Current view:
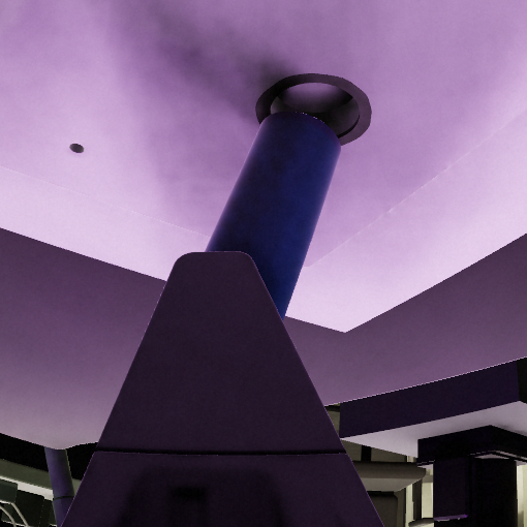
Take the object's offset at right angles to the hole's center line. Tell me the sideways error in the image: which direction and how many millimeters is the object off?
Left, 2.7 mm
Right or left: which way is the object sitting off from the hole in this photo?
left
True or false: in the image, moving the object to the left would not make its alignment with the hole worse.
False
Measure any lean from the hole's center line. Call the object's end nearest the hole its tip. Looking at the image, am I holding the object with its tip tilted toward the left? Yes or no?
No
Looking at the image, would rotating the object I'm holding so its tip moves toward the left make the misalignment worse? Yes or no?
No
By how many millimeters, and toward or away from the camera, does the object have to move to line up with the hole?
2.5 mm toward the camera.
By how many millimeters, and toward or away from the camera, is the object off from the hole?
2.5 mm away from the camera.
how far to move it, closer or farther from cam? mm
closer, 2.5 mm
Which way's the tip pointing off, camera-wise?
Away from the camera.
